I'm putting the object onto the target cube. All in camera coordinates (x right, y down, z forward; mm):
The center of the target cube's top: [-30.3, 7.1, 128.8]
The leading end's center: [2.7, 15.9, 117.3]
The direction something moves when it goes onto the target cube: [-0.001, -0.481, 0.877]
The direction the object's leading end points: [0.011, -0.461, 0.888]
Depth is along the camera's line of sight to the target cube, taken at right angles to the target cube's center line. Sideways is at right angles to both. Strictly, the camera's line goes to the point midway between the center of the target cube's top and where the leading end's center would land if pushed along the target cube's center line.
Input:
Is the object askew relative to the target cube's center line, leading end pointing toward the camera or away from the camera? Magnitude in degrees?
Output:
away, 1°

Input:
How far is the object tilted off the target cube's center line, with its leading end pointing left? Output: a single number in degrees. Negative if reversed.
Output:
-1

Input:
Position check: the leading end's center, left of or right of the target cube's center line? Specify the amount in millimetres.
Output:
right, 33 mm
